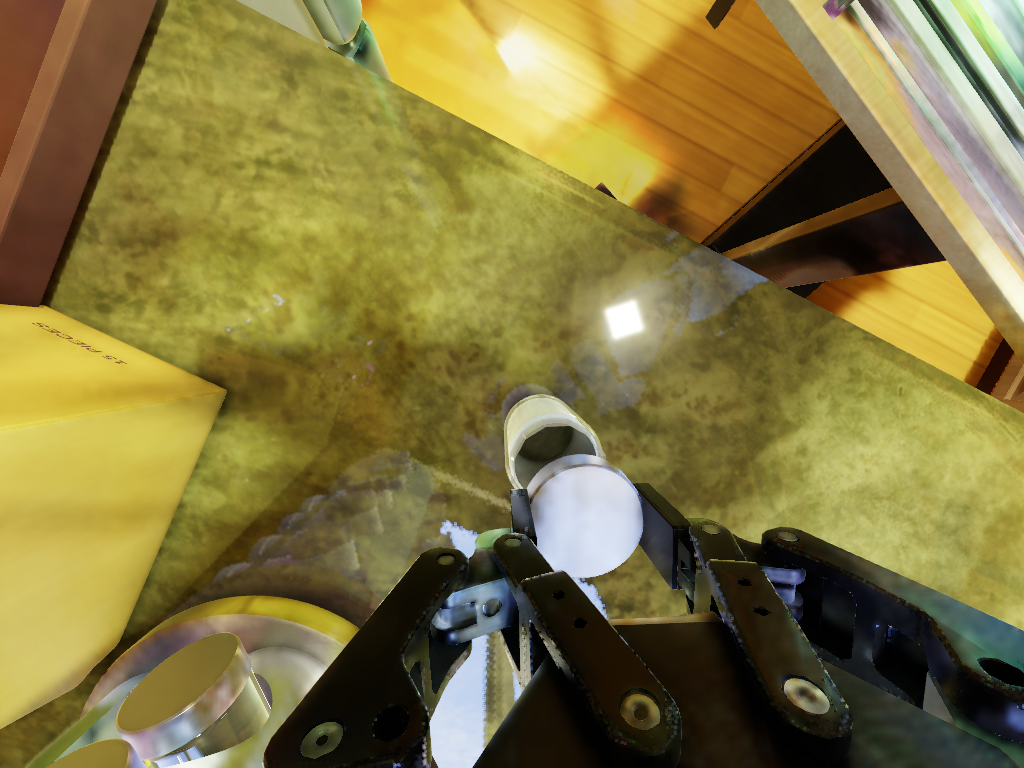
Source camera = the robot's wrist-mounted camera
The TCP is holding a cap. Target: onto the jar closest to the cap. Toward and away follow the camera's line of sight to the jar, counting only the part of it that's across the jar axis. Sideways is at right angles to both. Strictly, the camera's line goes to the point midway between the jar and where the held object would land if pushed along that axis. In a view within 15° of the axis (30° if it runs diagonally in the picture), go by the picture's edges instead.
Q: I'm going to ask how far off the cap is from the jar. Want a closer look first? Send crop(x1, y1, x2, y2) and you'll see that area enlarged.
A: crop(430, 360, 740, 670)
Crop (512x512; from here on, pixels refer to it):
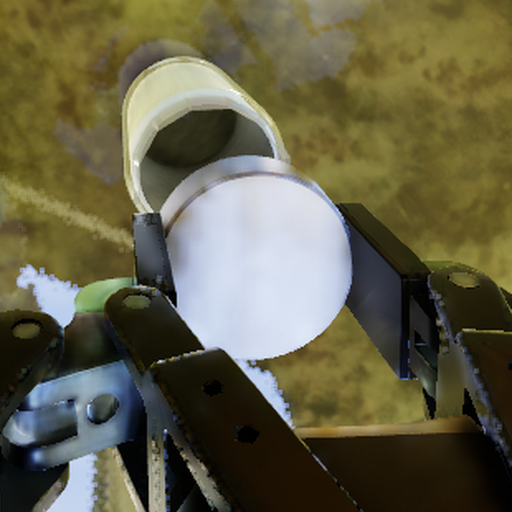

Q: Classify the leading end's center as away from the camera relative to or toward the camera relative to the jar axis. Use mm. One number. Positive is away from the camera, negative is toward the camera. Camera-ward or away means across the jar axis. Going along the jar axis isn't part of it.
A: 17.0

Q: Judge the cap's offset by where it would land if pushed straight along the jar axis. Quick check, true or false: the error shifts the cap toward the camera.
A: False

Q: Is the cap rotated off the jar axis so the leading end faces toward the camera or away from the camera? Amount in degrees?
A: 0 degrees

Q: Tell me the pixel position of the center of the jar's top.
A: (212, 181)

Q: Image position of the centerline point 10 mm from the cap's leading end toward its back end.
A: (254, 262)

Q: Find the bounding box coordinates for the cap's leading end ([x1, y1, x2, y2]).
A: [152, 155, 338, 333]

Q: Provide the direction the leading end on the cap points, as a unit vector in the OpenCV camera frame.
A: [-0.03, -0.09, 1.00]

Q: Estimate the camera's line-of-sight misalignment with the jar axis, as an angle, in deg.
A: 19 degrees

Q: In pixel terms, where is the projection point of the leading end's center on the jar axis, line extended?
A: (214, 184)
